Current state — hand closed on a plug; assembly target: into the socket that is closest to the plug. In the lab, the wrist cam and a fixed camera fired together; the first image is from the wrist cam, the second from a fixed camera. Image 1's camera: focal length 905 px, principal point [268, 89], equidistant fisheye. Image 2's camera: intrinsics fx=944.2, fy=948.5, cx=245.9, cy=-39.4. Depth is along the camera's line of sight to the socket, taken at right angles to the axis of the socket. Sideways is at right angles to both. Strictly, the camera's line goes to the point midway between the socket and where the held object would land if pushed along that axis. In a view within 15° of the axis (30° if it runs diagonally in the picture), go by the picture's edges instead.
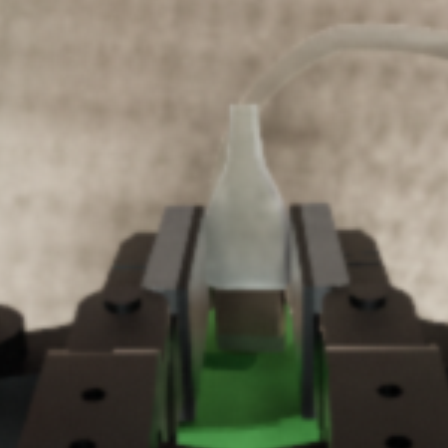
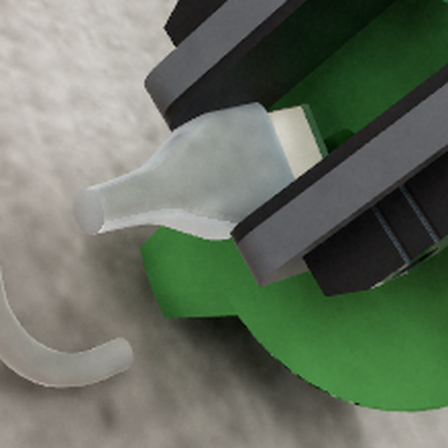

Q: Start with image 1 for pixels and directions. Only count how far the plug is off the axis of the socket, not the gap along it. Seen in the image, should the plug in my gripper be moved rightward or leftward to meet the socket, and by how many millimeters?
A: Leftward, 7.3 mm
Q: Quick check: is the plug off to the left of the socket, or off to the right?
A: It's off to the right.
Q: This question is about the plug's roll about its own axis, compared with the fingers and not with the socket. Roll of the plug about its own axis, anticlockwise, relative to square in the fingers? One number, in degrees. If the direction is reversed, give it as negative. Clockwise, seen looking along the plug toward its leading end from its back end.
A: -13.5
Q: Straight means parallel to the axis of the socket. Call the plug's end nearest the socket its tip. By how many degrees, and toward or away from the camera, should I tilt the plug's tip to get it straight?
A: 1.7 degrees, away from the camera.
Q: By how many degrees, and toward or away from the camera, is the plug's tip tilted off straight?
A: 1.7 degrees, toward the camera.
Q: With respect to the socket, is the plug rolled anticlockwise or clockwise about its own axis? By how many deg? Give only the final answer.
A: clockwise, 1.5 degrees
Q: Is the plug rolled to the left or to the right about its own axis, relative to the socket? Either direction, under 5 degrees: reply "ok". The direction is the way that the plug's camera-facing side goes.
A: ok
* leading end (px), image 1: [251, 348]
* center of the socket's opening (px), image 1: [211, 360]
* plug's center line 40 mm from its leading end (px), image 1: [244, 128]
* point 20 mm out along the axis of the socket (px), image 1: [207, 254]
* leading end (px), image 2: [317, 146]
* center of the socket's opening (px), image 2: [353, 188]
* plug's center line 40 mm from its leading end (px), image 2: [115, 204]
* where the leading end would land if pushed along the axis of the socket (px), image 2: [324, 144]
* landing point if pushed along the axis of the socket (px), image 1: [252, 359]
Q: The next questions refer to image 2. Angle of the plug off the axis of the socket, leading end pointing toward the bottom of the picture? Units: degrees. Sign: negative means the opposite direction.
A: -0.7
